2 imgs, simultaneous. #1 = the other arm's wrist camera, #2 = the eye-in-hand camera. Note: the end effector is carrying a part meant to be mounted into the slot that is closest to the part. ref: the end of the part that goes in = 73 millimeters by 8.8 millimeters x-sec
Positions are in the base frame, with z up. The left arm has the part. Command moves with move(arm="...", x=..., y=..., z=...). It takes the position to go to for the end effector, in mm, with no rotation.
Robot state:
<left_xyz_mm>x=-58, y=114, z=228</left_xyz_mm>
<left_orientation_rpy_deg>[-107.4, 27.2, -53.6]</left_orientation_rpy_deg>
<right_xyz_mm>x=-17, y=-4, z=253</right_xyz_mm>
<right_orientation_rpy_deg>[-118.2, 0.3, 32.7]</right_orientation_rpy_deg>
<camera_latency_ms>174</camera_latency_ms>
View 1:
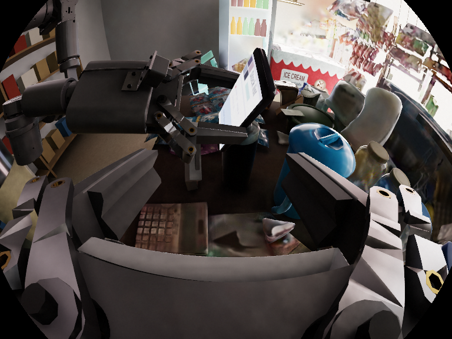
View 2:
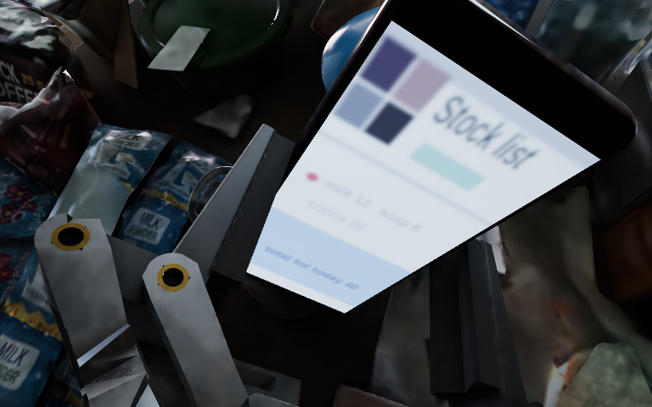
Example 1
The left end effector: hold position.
move(arm="left", x=-58, y=114, z=228)

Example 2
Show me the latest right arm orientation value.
[-118.2, 0.3, 32.7]
